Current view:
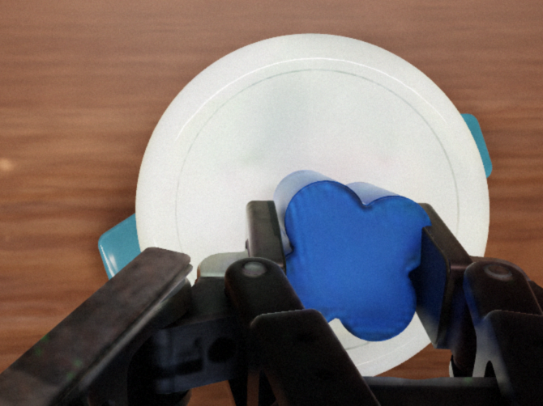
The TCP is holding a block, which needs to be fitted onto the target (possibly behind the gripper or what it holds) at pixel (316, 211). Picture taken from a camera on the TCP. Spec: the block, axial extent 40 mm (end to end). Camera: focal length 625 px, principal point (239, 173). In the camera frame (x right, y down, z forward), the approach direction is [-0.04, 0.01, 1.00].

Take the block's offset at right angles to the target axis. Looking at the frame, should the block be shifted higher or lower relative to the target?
Higher

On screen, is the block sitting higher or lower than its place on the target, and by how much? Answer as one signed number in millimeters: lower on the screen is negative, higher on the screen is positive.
-6 mm

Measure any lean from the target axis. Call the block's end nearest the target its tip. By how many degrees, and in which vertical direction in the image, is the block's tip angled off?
4° up

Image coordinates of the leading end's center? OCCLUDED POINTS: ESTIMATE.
(325, 234)

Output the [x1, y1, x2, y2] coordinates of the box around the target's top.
[147, 43, 483, 379]

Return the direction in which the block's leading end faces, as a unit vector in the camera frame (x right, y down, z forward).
[-0.02, -0.07, 1.00]

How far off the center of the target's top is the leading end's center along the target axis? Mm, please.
Unclear from nearly end-on: roughly 0 to 21 mm. A look from the side would help.

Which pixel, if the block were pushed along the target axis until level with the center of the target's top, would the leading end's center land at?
(319, 231)

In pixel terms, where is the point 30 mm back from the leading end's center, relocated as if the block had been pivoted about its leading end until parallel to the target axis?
(345, 245)

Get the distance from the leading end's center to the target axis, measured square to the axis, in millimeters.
7 mm
